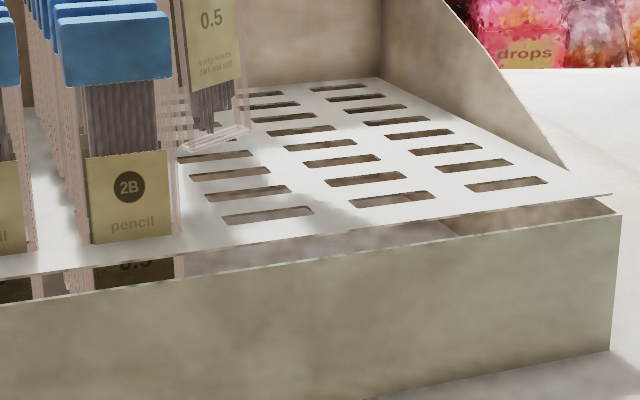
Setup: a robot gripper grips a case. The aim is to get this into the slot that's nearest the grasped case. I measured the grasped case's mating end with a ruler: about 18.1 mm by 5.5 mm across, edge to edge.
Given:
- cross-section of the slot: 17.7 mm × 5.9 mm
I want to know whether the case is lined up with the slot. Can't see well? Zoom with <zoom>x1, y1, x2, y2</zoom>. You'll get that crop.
<zoom>120, 0, 360, 240</zoom>
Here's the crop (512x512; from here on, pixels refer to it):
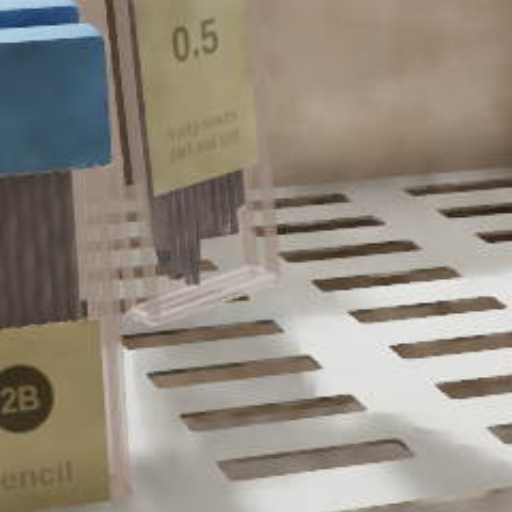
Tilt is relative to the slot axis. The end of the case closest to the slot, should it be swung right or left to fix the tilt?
It should be swung left.
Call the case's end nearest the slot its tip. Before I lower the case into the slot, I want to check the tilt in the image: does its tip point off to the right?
Yes
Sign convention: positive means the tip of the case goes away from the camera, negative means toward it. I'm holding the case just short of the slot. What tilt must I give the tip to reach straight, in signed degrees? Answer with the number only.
-6
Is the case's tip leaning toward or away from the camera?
It's leaning away from the camera.
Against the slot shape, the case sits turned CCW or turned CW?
CCW
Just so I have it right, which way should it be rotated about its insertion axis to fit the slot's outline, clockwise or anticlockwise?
Clockwise
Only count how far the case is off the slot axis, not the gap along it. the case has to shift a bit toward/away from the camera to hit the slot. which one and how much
toward, 4 mm
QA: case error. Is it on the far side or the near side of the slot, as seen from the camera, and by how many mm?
Far side, 4 mm
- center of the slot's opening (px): x=201, y=334
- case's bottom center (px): x=204, y=299
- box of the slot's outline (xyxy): [114, 318, 287, 350]
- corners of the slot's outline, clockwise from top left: x=114, y=335, x=272, y=318, x=287, y=333, x=126, y=350
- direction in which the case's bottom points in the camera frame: [0.04, 0.90, 0.42]
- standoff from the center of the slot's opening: 3 mm
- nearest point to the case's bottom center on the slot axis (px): x=200, y=311
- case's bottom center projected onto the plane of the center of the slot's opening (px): x=205, y=322
